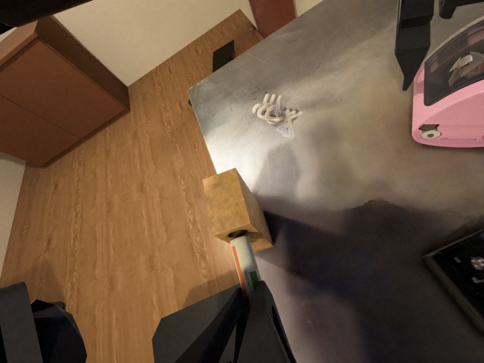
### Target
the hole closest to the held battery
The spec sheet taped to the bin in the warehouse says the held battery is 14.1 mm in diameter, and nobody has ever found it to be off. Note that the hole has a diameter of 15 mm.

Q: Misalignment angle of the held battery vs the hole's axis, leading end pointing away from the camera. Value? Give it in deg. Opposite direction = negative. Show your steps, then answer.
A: If it were straight, the held battery would be seen about 76° from end-on
It's seen about 79° from end-on
Its rear end leans 79 - 76 = 3° away from the camera, so its leading end points towards the camera
Answer: -3
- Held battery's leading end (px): (239, 238)
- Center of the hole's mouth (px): (237, 233)
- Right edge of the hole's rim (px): (247, 231)
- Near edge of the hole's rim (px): (237, 230)
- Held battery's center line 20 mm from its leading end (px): (246, 266)
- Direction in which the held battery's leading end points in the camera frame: [-0.27, -0.86, 0.43]
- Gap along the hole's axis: 2.5 mm
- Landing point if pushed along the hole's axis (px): (238, 234)
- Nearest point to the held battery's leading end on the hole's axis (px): (238, 236)
